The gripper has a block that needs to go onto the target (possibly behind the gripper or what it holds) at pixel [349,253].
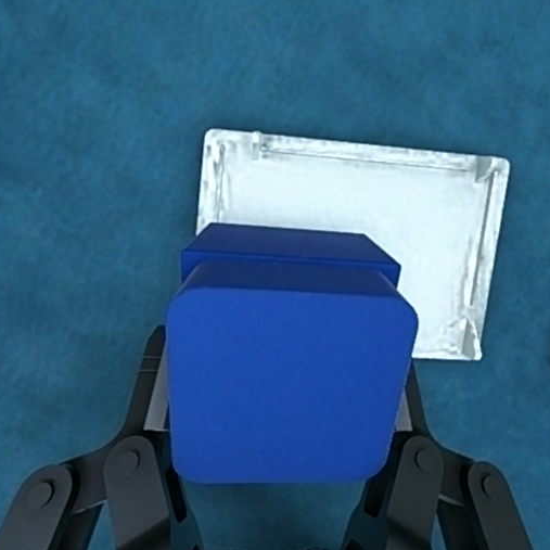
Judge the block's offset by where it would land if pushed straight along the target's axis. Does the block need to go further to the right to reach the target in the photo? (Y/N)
Y
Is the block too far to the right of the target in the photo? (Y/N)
N
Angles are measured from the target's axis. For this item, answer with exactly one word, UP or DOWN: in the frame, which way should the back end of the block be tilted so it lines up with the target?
UP
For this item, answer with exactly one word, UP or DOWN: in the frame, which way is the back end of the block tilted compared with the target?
DOWN
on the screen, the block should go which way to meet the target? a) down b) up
b
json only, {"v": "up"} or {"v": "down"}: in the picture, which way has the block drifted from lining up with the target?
{"v": "down"}
